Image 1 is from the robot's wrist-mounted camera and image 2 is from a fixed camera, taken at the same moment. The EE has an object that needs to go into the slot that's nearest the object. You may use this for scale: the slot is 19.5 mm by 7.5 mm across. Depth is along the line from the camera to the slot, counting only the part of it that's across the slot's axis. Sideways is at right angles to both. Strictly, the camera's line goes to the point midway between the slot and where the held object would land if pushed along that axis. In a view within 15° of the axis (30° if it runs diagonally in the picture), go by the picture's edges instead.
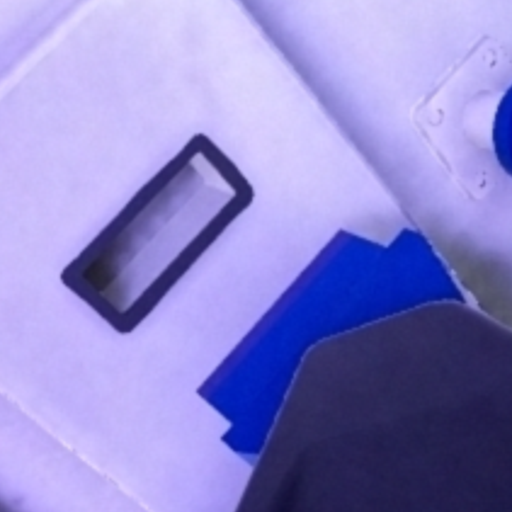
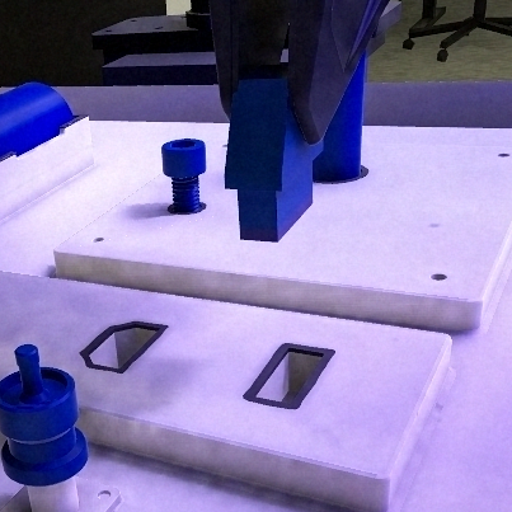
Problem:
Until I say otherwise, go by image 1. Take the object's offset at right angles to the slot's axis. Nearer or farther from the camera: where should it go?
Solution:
nearer

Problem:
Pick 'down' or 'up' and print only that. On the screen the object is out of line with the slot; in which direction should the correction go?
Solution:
up

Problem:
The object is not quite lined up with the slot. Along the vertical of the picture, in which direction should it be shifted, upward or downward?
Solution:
Upward
